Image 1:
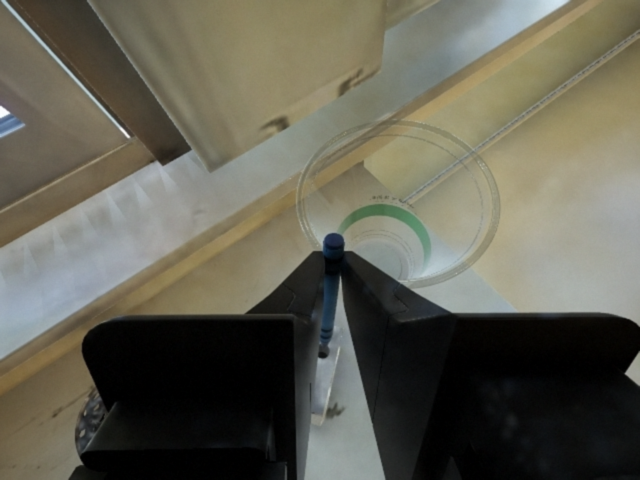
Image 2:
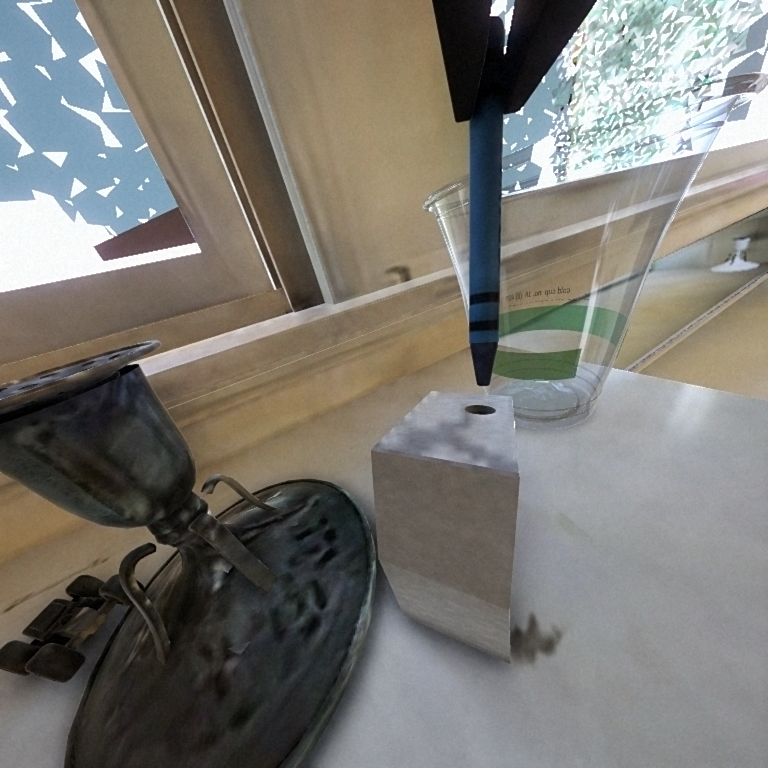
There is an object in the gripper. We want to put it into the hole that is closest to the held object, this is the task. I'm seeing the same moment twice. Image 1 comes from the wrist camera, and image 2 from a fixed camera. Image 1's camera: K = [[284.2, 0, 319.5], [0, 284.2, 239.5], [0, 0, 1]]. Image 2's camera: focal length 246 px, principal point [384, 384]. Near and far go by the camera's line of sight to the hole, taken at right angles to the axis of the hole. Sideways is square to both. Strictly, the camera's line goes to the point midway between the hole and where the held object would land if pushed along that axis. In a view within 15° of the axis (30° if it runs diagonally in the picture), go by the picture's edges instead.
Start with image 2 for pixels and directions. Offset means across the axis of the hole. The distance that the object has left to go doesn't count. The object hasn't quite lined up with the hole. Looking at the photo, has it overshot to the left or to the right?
It has overshot to the right.
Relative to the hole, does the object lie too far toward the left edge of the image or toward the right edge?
It lies too far toward the right edge.
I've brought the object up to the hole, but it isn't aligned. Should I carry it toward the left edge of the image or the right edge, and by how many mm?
The left edge, 0.7 mm
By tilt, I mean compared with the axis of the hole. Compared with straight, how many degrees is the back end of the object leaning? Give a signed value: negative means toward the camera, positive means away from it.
+4°
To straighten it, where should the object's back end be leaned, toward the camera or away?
It should be leaned toward the camera.
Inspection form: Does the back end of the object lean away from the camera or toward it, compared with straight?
The back end leans 4° away from the camera.
